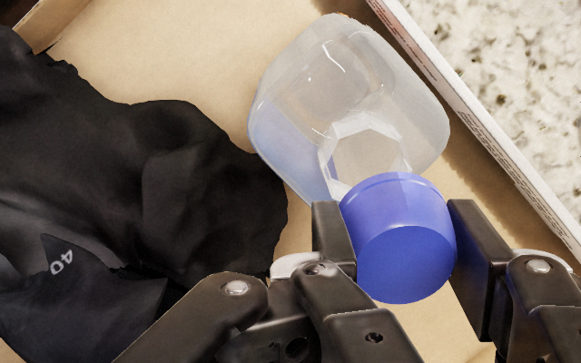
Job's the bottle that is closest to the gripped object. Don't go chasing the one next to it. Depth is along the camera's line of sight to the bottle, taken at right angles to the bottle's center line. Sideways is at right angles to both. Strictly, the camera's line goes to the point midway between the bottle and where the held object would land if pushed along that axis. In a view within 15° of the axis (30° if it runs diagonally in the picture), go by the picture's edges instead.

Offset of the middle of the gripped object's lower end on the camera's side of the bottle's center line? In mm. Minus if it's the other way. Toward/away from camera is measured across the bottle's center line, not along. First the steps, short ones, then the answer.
Leading end at (389, 218), bottle at (366, 168)
Gap along the axis ≈ 5.4 mm
Pushed straight on, it lands at (386, 212)
Its miss has a component of 48.3 px away from the camera
Scale that way ≈ 3.31 px/mm
Offset = 48.3 / 3.31 = 14.6 mm
Answer: -14.6
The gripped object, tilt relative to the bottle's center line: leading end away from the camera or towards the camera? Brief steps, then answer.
Leading end at (389, 218)
20 mm back along its center line: (403, 262)
If it were straight, that would be at (402, 246)
The difference has a component of 17.0 px away from the camera
At about 3.66 px/mm, that's 17.0 / 3.66 = 4.6 mm
Its rear end leans asin(4.6 / 20) = 13° that way, so its leading end points towards the camera
Answer: Towards
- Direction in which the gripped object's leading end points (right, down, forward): [-0.04, -0.51, 0.86]
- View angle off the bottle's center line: 17 degrees
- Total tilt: 14 degrees
